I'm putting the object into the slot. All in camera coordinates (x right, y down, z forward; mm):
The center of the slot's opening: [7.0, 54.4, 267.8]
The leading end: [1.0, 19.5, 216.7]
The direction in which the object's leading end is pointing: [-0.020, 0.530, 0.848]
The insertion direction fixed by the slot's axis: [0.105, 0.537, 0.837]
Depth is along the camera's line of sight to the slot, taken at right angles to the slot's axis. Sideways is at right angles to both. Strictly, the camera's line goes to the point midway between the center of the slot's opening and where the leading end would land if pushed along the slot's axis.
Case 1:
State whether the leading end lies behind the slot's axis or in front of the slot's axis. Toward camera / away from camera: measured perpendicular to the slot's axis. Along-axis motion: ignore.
Behind

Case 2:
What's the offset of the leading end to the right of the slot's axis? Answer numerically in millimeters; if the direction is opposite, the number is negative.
+0.9

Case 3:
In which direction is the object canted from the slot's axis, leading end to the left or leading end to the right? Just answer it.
Left

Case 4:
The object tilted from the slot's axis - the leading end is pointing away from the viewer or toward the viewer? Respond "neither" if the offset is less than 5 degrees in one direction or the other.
neither
